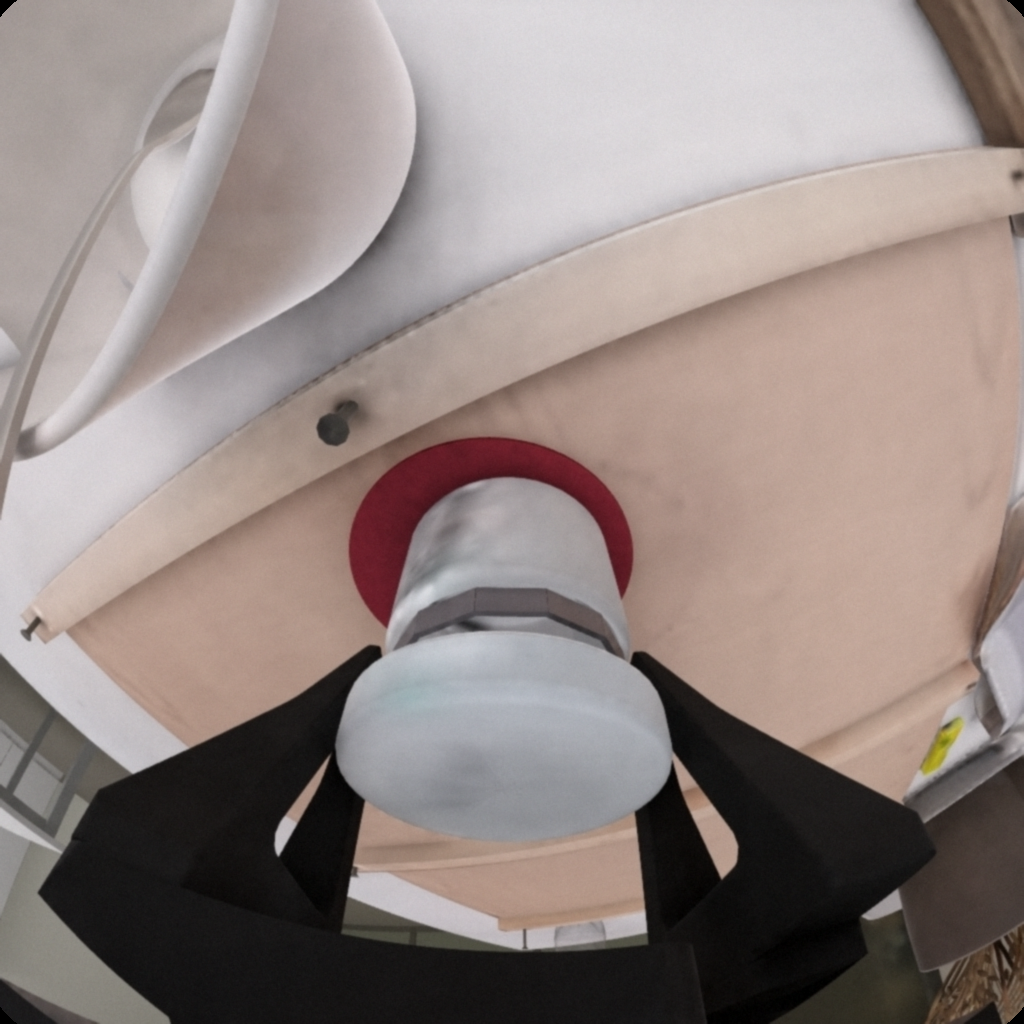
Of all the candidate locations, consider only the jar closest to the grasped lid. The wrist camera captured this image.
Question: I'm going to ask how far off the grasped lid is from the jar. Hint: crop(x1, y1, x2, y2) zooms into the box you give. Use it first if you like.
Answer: crop(170, 330, 710, 870)
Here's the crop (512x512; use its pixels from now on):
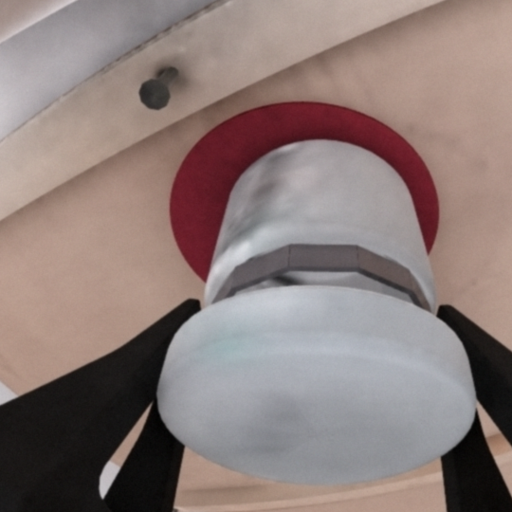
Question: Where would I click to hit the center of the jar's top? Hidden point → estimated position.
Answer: (321, 346)
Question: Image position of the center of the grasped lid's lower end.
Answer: (317, 388)
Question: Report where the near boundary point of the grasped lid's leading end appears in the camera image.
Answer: (316, 284)
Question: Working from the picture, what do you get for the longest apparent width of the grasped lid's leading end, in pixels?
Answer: 300 px
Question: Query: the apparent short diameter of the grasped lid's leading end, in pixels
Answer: 163 px
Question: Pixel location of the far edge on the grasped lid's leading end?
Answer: (317, 449)
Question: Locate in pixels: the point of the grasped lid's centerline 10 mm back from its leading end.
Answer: (315, 431)
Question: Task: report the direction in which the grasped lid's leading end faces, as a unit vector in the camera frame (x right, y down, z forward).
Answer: [0.01, -0.52, 0.85]
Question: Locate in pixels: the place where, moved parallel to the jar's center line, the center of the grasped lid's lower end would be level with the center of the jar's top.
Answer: (317, 324)
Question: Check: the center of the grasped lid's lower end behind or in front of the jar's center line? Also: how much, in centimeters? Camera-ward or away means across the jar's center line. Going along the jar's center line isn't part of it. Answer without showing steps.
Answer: in front, 0.8 cm
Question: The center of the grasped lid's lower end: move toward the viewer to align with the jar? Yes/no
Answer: no
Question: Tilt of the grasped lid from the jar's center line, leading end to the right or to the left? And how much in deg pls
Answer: right, 1°
